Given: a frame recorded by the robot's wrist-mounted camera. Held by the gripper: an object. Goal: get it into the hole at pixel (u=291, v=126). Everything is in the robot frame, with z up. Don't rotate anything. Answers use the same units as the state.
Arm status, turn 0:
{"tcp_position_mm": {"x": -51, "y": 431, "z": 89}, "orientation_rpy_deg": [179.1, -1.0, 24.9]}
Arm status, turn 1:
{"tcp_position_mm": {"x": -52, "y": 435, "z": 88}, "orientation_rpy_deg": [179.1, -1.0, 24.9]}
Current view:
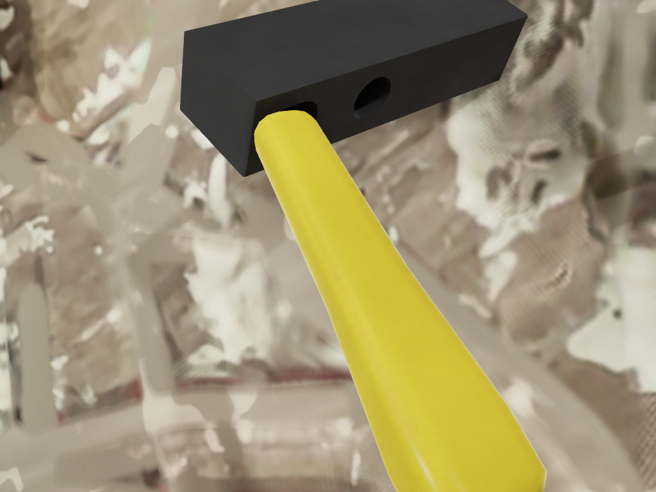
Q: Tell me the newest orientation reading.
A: [179.1, -1.0, 24.9]

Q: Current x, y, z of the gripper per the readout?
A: {"x": -52, "y": 435, "z": 88}

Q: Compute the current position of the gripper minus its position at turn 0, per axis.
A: {"x": -1, "y": 4, "z": -1}
